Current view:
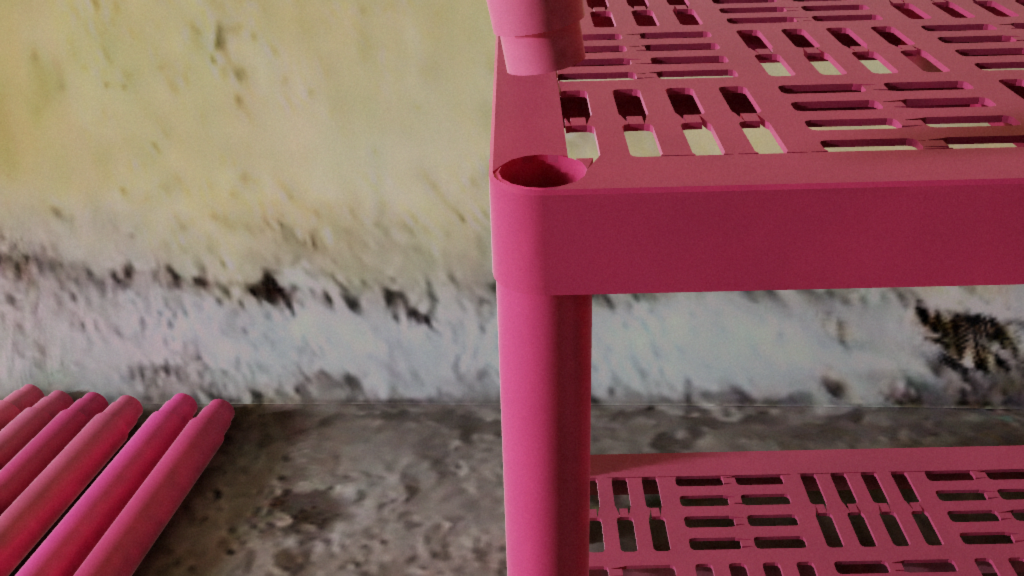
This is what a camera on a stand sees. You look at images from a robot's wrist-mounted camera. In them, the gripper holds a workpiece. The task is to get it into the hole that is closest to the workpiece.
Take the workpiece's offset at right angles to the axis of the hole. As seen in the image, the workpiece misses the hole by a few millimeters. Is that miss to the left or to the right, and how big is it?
To the right, 1.1 mm

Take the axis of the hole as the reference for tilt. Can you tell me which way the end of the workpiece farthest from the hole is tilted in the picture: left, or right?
Left

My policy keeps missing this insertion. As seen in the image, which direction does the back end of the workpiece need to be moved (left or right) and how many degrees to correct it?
Right, 10 degrees

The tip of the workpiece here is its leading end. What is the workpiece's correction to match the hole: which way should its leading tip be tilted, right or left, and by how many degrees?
Left, 10 degrees

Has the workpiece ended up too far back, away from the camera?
No

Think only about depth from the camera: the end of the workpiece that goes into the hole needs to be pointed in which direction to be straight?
Away from the camera

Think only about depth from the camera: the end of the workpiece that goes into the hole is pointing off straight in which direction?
Toward the camera
